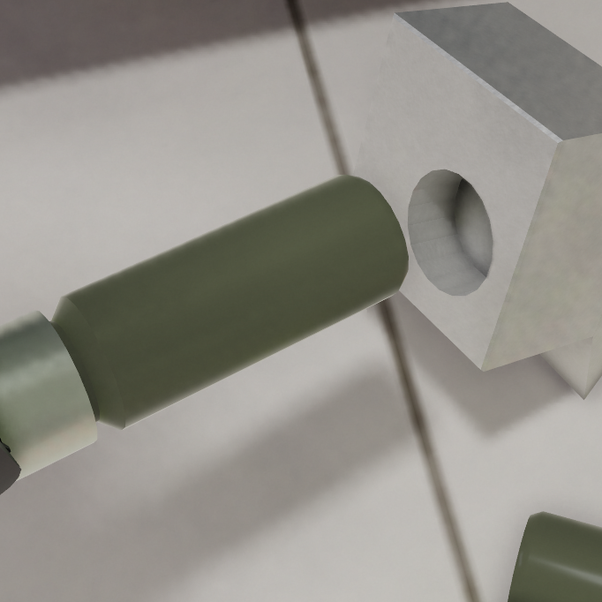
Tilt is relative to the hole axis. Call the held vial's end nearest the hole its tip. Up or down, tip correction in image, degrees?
Down 11°
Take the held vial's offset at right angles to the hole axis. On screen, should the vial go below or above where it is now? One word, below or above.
below
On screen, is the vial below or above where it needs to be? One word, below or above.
above
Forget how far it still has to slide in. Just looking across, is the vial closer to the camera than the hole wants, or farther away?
closer
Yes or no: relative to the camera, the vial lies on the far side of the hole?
No
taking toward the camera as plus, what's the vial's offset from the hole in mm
+11.0 mm
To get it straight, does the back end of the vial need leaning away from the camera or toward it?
Toward the camera
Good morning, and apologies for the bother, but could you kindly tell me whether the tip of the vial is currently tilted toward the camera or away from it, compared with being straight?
Toward
